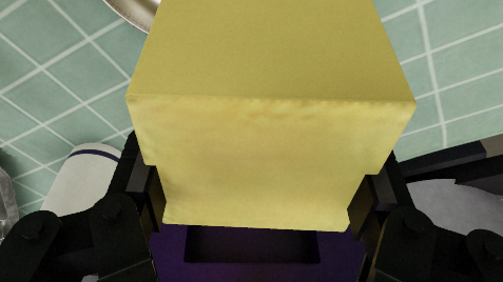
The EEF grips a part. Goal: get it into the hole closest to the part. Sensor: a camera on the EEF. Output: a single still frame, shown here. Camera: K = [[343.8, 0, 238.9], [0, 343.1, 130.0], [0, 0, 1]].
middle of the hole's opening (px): (251, 205)
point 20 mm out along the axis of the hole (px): (252, 187)
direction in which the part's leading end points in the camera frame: [-0.03, 0.66, 0.75]
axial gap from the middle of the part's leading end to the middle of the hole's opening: 57.7 mm
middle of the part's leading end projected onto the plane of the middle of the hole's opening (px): (249, 219)
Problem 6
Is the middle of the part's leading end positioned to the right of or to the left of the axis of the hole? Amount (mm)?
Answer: 0.2 mm left
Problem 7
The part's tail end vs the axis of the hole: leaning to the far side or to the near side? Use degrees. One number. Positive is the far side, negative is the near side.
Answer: -1
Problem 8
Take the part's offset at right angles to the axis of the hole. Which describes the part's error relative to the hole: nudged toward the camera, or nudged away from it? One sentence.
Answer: It's nudged toward the camera.
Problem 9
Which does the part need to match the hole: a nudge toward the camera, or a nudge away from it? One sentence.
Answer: It needs a nudge away from the camera.
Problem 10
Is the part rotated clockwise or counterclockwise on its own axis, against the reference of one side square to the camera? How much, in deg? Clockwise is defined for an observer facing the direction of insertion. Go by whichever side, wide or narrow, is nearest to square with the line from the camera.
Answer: 4 degrees counterclockwise
